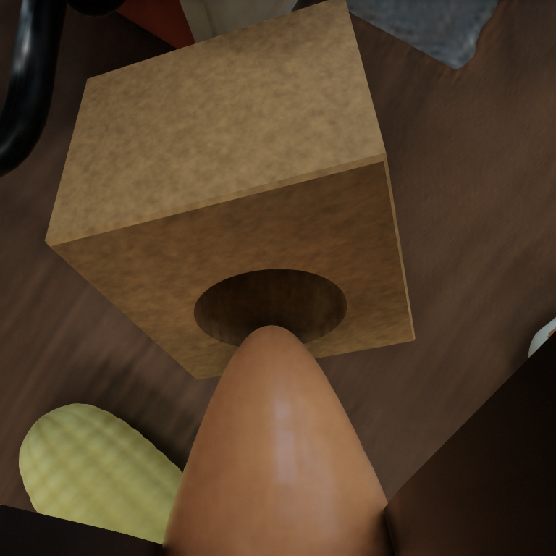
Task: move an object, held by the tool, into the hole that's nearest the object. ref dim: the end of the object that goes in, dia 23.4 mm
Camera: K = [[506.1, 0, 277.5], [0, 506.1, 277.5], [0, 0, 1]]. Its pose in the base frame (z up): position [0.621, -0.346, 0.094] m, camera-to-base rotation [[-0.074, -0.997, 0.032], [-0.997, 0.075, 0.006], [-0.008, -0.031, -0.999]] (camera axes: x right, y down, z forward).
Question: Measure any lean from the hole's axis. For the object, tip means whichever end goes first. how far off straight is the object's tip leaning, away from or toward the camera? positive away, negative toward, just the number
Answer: +4°
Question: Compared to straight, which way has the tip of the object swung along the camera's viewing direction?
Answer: Away from the camera
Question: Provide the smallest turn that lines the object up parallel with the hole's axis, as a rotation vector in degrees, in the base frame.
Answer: [0, -4, 0]
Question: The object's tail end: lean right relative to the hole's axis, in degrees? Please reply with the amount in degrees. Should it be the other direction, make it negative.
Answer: 0
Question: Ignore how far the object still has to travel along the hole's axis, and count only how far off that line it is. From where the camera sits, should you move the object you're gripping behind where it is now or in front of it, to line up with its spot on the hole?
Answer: In front
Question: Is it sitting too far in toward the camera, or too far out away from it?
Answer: Too far out away from it
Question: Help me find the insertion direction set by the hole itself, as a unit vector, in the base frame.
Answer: [0.84, 0.00, -0.54]
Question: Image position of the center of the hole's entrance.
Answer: (271, 313)
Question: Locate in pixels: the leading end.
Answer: (270, 330)
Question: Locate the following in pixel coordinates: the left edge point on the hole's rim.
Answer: (194, 318)
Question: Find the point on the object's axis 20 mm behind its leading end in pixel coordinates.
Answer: (276, 450)
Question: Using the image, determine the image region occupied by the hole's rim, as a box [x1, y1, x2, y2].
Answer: [193, 269, 347, 348]
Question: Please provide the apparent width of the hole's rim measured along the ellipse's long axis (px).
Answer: 153
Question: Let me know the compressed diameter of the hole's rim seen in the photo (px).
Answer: 79
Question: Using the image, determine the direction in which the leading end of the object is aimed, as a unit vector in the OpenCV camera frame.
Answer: [-0.05, -0.78, 0.63]
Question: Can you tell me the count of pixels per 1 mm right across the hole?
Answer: 6.3
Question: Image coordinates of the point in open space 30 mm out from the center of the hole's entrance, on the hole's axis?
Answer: (283, 519)
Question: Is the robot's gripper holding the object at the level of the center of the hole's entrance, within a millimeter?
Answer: Yes
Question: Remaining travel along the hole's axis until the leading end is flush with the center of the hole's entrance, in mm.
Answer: 1 mm
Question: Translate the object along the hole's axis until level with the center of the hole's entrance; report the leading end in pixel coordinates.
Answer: (270, 326)
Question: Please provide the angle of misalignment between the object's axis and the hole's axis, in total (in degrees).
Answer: 4
